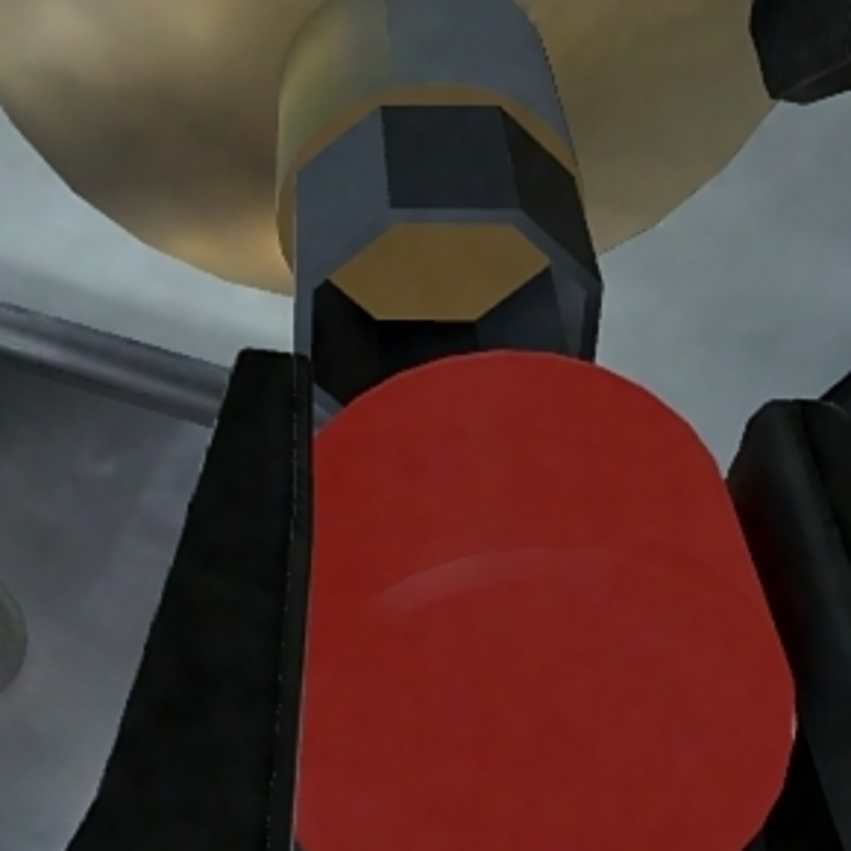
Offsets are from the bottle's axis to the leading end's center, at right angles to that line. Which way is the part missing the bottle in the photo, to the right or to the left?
It's missing it to the right.
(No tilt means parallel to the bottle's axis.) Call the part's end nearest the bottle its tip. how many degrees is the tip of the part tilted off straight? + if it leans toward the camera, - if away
-4°
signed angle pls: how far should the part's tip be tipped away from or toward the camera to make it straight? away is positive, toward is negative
-4°
